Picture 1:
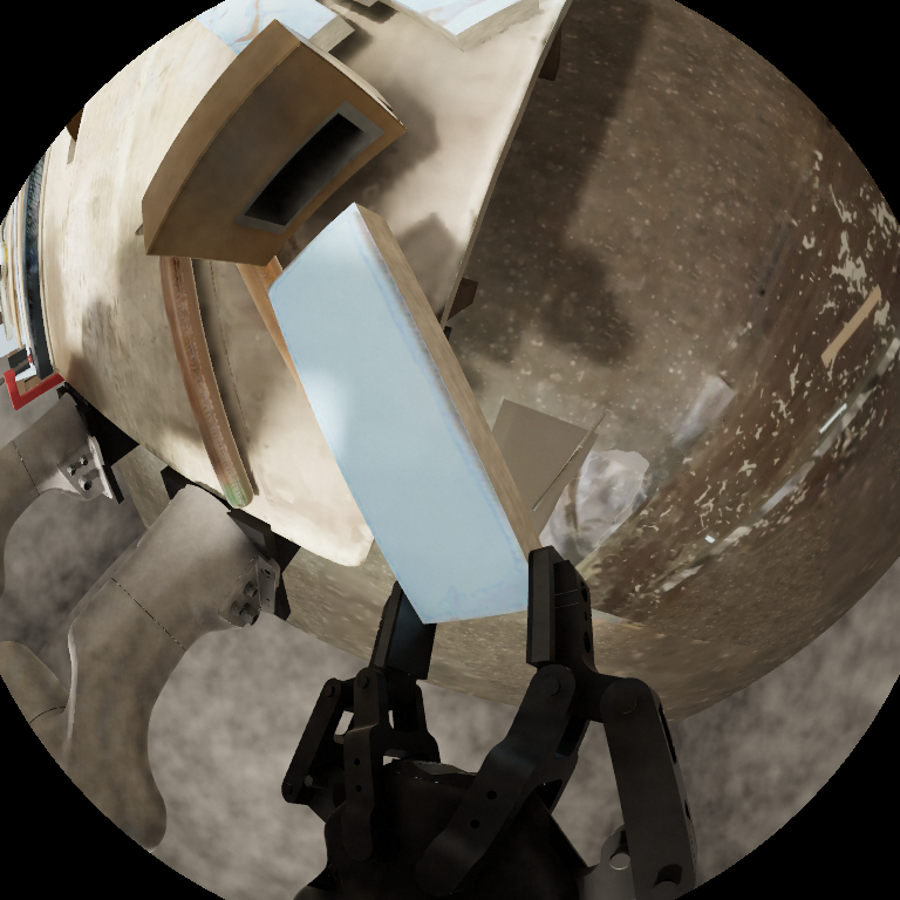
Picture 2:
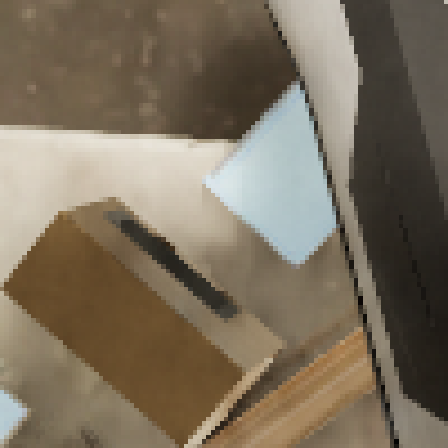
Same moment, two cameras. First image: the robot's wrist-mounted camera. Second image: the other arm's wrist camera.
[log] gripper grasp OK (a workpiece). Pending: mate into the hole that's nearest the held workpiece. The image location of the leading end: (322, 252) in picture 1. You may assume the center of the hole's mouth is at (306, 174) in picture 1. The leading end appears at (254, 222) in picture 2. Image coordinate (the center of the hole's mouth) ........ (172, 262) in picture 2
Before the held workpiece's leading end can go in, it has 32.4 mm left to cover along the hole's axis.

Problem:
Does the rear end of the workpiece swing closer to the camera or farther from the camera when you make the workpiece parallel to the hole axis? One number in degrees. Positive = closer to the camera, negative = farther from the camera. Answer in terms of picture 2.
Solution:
-1
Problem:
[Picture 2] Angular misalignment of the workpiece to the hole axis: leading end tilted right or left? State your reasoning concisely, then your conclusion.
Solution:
Leading end at (254, 222)
30 mm back along its center line: (305, 168)
If it were straight, that would be at (302, 165)
The difference has a component of 3.7 px right
At about 2.57 px/mm, that's 3.7 / 2.57 = 1.4 mm
Its rear end leans asin(1.4 / 30) = 3° that way, so its leading end points left
Answer: left
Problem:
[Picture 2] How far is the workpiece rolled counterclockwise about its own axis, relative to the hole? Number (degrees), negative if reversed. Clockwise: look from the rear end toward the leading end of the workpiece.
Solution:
1
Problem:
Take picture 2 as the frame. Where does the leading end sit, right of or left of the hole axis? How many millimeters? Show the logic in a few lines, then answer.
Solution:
Leading end at (254, 222), hole at (172, 262)
Gap along the axis ≈ 32.4 mm
Pushed straight in, it lands at (202, 282)
Its miss has a component of 35.9 px right
Scale that way ≈ 2.51 px/mm
Offset = 35.9 / 2.51 = 14.3 mm
Answer: 14.3 mm right
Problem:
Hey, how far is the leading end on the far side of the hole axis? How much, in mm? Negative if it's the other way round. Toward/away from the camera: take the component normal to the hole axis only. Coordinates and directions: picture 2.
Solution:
5.5
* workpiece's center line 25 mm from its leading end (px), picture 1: (344, 303)
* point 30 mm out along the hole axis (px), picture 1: (331, 219)
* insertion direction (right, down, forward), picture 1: [-0.47, -0.88, -0.05]
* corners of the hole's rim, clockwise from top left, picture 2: (112, 221), (130, 215), (231, 303), (215, 311)
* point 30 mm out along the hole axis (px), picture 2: (219, 206)
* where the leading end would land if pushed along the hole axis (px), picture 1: (297, 202)
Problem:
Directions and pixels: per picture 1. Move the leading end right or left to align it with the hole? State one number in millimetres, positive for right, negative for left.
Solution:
8.5
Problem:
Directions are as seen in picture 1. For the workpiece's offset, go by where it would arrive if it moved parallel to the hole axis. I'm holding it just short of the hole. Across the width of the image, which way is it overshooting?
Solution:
To the left.
